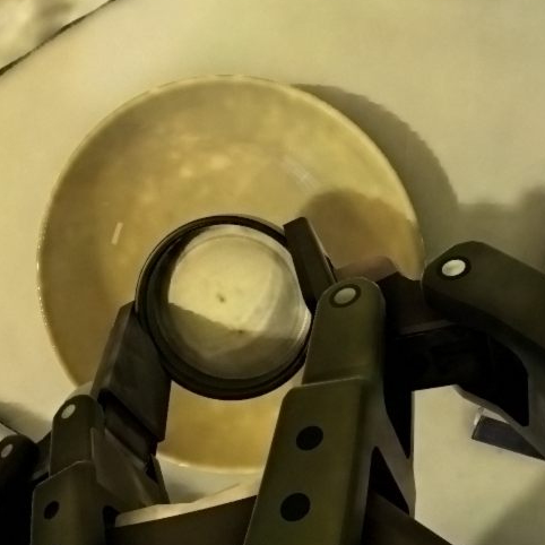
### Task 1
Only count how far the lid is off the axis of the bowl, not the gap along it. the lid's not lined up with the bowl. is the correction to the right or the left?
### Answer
to the left
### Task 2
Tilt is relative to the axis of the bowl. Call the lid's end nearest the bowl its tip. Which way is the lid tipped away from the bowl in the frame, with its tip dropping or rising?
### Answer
rising
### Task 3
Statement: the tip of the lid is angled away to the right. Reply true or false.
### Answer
false
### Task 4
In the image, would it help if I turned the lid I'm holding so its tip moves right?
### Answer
Yes
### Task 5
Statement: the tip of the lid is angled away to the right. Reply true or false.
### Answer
false
